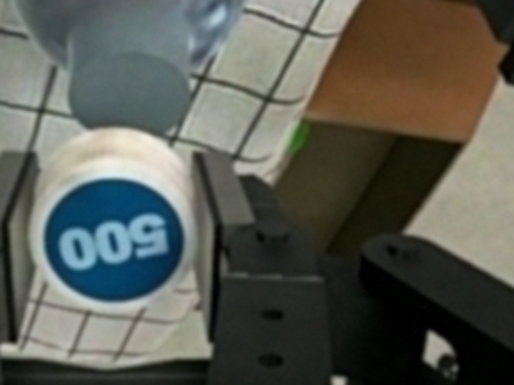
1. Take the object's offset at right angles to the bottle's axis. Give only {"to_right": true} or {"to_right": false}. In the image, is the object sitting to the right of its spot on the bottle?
{"to_right": false}
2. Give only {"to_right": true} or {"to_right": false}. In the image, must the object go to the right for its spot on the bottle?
{"to_right": true}
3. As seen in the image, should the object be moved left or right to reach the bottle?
Right
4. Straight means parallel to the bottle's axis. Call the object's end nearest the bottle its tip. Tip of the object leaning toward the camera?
No
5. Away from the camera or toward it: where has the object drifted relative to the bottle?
Away from it
